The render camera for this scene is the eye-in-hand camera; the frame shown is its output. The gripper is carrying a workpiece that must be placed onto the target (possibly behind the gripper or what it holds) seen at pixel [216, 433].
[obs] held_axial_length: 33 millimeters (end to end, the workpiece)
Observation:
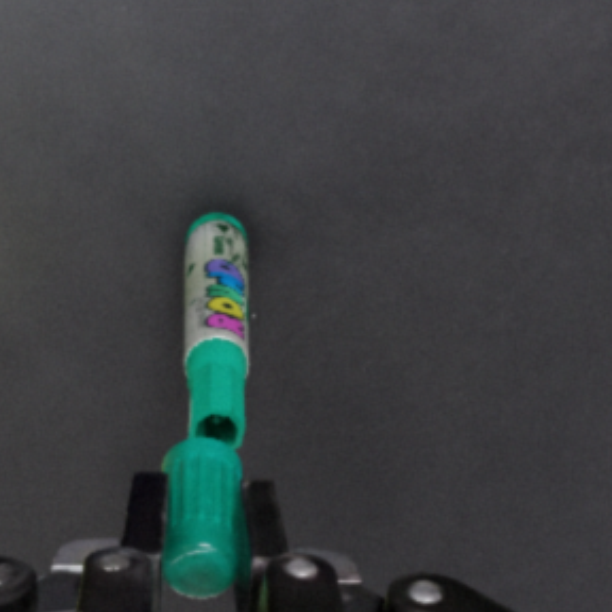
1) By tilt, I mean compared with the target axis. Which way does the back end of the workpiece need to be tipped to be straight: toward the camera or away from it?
The back end needs to be tipped toward the camera.
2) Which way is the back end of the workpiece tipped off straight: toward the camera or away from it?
The back end is tipped away from the camera.
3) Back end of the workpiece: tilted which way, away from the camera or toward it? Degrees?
Away from the camera, 2°
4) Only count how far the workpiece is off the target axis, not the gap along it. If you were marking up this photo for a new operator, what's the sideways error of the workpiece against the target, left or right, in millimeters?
Left, 3 mm
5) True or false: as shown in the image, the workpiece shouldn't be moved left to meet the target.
True
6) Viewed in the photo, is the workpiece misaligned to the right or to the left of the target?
Left
